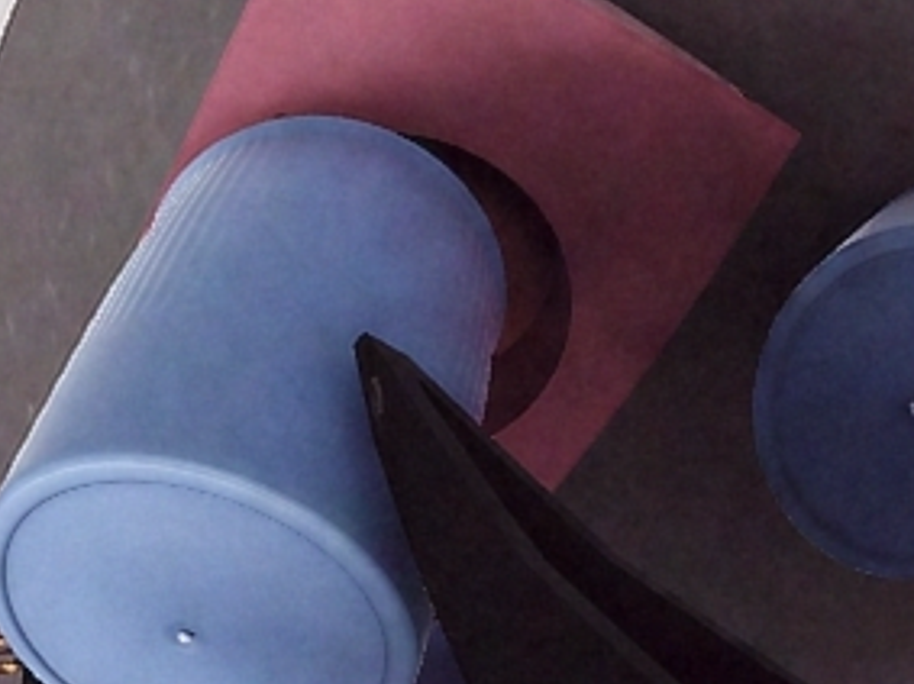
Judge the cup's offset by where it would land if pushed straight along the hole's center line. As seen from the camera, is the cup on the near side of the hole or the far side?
near
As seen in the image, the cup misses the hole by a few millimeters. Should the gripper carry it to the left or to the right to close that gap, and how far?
To the right, 16 mm
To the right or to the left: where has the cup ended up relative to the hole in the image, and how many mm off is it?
To the left, 16 mm
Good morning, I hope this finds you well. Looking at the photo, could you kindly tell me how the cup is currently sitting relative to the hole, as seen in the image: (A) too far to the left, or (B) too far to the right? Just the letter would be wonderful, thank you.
A
